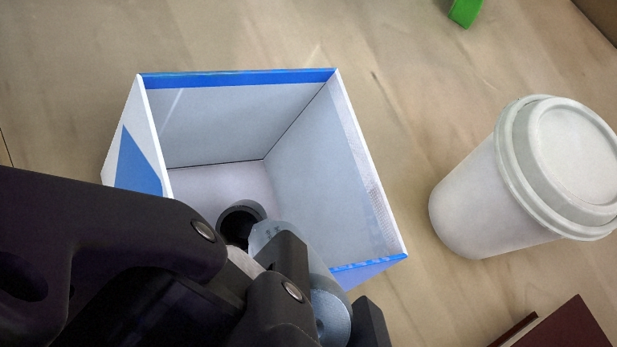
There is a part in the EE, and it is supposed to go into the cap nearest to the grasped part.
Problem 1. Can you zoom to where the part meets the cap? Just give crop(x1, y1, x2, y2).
crop(200, 130, 390, 320)
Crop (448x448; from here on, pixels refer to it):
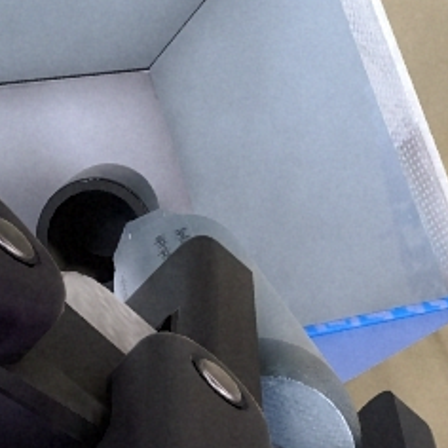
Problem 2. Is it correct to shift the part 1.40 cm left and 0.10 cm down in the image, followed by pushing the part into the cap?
Not yet. Swing the part's tail end 7° left, pivoting on its leading end. Then make that move, and push it straight in.
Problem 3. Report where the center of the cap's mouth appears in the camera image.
(94, 237)
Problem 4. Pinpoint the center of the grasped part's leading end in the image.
(162, 256)
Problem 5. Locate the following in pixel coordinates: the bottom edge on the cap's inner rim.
(95, 284)
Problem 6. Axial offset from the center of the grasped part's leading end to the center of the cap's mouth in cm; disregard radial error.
Unclear when looking along the axis: probably 1.70 to 4.70 cm. A side view would help.
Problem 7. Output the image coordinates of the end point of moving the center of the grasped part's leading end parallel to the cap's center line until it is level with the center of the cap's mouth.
(169, 231)
